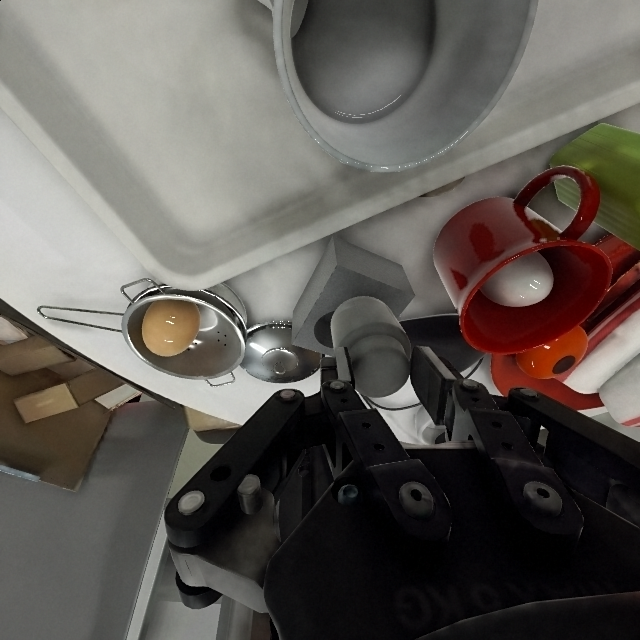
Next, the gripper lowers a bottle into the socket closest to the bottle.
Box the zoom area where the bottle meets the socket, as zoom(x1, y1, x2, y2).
zoom(210, 210, 490, 490)
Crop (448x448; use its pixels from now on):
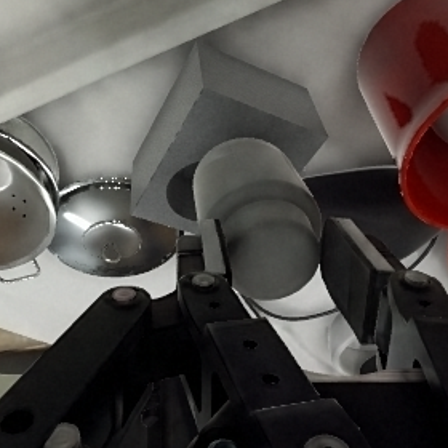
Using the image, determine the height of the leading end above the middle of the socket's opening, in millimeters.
20.8 mm
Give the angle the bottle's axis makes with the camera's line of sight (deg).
21°
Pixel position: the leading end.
[242, 181]
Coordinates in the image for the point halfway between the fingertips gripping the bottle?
[269, 246]
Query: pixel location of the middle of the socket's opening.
[210, 192]
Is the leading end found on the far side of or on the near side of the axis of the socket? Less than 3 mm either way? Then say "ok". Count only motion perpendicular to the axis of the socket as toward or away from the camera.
near side
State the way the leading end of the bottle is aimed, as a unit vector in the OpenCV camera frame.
[-0.01, -0.33, 0.94]
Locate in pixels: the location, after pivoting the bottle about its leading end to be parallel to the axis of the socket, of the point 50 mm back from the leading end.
[260, 271]
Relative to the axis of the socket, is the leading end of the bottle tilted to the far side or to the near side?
far side
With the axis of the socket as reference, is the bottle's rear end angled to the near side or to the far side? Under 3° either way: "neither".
near side
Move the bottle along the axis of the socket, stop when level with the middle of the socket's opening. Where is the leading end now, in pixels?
[236, 152]
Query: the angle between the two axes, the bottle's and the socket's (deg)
21°
